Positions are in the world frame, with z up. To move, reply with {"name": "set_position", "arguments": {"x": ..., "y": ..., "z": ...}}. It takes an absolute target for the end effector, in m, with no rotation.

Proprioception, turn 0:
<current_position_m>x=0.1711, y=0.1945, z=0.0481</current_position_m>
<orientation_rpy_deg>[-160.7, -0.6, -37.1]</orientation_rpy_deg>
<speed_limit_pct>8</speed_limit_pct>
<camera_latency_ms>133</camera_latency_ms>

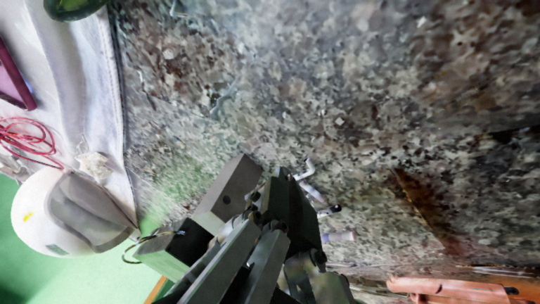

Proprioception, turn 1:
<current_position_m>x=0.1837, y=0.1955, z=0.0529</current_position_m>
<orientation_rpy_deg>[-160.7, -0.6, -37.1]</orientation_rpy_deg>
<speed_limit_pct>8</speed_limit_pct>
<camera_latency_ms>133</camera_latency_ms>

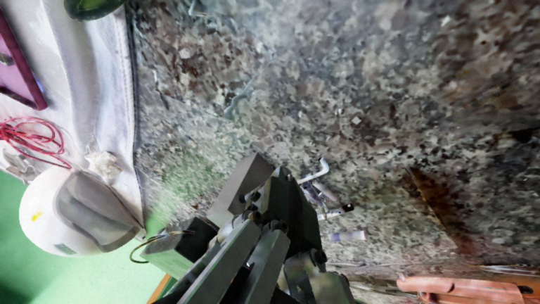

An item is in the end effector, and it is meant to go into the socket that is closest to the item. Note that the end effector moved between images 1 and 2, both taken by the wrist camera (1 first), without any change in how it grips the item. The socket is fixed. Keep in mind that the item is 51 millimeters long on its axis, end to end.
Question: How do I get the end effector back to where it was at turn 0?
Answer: {"name": "set_position", "arguments": {"x": 0.1711, "y": 0.1945, "z": 0.0481}}
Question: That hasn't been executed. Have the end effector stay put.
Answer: {"name": "set_position", "arguments": {"x": 0.1837, "y": 0.1955, "z": 0.0529}}
